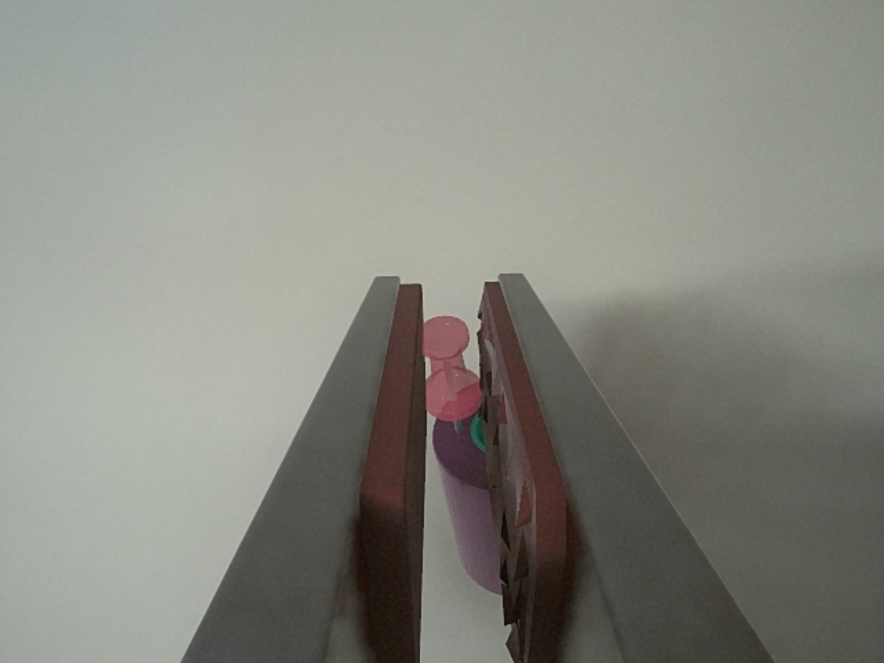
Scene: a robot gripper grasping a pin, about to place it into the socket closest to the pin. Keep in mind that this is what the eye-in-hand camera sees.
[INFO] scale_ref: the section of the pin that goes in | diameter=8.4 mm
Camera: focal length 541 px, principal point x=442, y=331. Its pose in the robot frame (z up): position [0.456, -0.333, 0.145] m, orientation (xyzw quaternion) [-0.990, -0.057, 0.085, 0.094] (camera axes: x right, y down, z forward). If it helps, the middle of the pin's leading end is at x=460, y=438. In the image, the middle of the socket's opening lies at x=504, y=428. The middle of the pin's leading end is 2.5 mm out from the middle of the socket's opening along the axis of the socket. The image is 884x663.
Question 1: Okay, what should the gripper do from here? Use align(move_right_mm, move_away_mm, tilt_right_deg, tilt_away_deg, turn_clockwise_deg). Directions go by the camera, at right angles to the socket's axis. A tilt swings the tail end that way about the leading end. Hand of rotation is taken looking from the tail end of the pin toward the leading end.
align(7.4, 2.9, 0, 4, 0)
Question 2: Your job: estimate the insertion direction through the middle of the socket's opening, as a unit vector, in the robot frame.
[0.09, -0.61, -0.79]
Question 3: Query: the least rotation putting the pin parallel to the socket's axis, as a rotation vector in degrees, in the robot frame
[-4, -1, 1]
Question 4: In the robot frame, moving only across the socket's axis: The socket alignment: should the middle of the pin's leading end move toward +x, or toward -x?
+x
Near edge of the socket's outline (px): x=508, y=452
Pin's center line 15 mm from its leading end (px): x=449, y=376
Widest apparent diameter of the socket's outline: 58 px
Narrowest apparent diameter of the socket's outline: 45 px
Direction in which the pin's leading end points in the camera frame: [0.12, 0.71, 0.69]
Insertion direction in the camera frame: [0.13, 0.76, 0.64]
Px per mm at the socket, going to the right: 6.1
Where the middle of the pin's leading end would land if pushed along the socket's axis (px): x=461, y=448
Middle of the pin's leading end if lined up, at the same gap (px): x=503, y=418
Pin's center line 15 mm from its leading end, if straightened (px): x=448, y=371
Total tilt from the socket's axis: 4.0 deg
